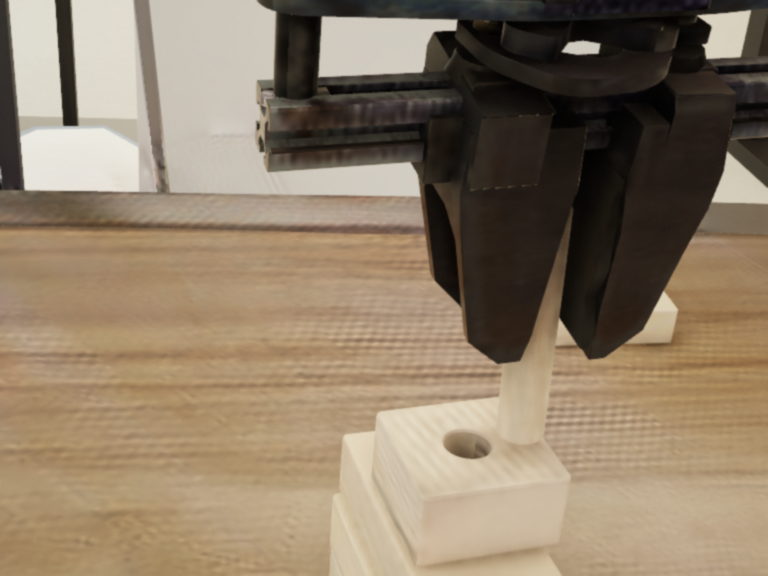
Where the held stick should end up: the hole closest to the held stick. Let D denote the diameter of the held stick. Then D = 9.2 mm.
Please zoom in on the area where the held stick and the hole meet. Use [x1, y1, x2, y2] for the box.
[380, 320, 620, 560]
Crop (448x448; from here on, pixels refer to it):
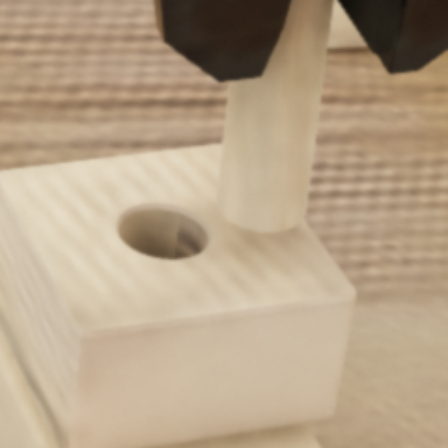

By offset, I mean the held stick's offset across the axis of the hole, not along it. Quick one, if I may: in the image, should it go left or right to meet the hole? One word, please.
left
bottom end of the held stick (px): (260, 208)
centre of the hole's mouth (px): (164, 228)
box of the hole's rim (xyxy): [118, 202, 209, 256]
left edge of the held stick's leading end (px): (216, 203)
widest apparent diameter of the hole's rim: 92 px
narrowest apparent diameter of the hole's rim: 53 px
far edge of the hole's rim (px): (168, 202)
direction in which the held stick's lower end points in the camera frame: [-0.04, 0.89, 0.46]
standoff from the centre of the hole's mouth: 4.5 mm
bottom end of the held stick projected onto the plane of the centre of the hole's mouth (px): (255, 244)
